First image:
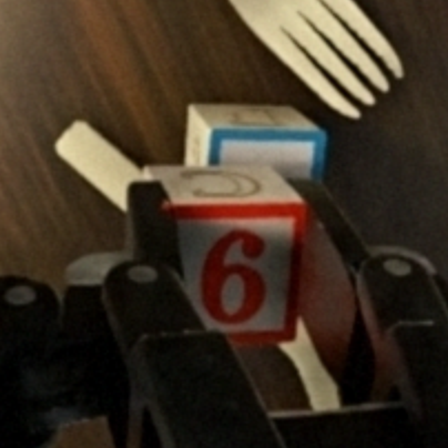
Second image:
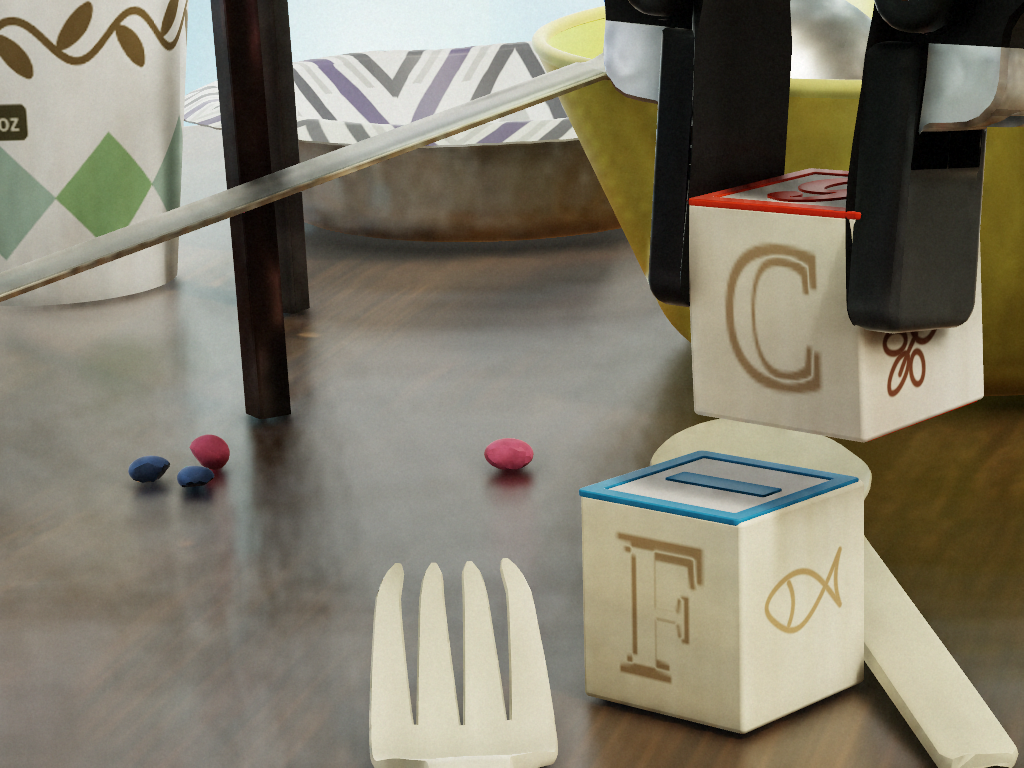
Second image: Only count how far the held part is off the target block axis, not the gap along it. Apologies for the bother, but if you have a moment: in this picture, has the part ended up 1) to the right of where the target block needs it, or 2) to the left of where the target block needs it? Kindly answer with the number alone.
1
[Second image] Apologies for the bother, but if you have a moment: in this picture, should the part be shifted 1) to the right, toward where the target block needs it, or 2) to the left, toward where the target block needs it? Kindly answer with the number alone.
2
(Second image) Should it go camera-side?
No.
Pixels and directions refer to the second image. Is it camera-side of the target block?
Yes.
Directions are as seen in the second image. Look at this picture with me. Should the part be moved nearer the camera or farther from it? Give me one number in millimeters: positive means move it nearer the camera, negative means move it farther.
-4 mm
